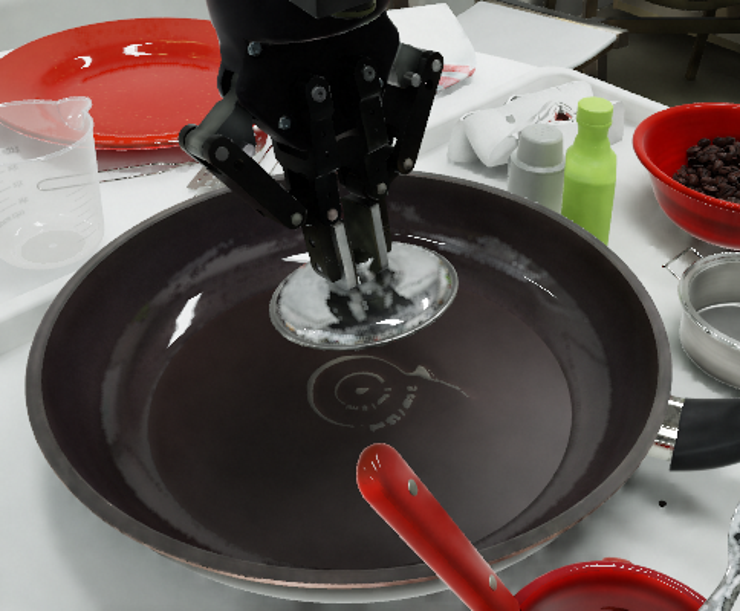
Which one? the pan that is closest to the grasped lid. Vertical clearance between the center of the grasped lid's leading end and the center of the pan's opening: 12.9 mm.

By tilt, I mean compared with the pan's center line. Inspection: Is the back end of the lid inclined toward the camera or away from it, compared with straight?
The back end is inclined 5° away from the camera.
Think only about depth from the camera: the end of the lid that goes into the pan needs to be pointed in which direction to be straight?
Away from the camera
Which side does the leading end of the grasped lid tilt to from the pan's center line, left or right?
right
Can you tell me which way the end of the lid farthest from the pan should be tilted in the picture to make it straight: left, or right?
Right
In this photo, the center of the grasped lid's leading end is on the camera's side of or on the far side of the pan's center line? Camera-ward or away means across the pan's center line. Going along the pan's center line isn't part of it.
far side
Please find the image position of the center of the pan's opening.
x=364, y=320
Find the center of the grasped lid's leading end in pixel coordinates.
x=364, y=294
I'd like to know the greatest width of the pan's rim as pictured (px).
615 px
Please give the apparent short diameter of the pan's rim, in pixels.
395 px
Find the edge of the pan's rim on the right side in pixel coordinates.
x=650, y=312
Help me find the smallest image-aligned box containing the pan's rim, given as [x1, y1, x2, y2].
[43, 173, 658, 569]
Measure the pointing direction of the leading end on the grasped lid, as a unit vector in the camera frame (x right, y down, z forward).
[0.09, 0.82, 0.56]
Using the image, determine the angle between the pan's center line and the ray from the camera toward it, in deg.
51°
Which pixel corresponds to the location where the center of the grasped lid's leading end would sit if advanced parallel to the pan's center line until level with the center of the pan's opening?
x=365, y=314
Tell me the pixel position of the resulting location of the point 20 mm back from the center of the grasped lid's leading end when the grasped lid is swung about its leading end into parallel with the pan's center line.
x=363, y=262
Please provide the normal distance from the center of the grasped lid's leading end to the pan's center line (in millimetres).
4.6 mm
